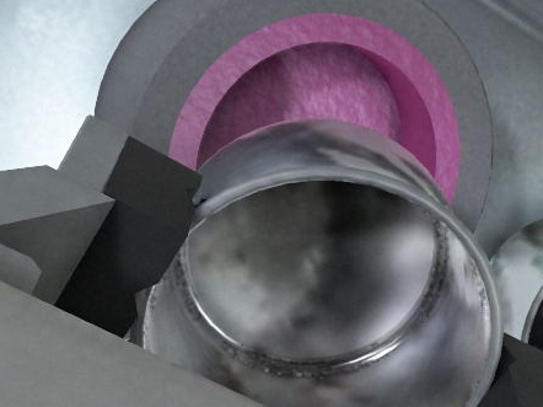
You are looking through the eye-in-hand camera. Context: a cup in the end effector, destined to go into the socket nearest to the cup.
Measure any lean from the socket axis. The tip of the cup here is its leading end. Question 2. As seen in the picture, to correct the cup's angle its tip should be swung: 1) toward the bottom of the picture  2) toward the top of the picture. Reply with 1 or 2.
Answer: 1

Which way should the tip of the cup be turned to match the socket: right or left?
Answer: Left

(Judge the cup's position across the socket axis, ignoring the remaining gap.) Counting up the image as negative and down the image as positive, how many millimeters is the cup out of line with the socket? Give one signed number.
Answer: +4 mm

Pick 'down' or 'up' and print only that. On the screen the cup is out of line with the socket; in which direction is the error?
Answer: down

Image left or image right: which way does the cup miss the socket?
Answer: Image left

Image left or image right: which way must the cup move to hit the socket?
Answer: Image right
